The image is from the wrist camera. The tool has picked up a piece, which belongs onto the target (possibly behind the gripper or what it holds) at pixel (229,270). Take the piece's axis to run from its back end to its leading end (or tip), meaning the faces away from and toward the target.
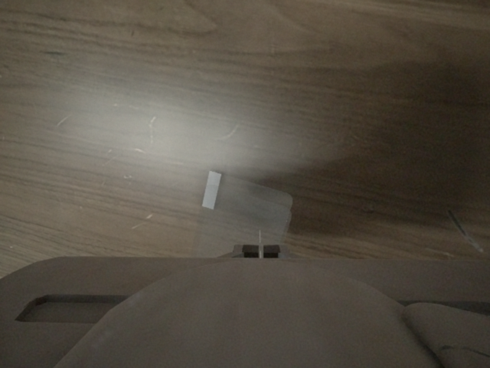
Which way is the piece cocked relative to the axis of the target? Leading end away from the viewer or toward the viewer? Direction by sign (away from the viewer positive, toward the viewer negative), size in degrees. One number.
1

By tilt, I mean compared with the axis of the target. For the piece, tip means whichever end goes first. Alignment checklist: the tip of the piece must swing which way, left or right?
left

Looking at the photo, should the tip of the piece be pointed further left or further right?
It should be pointed further left.

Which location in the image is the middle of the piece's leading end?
(224, 292)

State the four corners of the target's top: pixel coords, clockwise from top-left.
(209, 170), (295, 194), (245, 352), (177, 328)

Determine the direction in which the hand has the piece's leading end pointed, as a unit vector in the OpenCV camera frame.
[0.24, -0.25, 0.94]

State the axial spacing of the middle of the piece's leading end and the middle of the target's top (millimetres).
25.1

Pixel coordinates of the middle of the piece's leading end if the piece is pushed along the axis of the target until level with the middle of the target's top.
(232, 271)
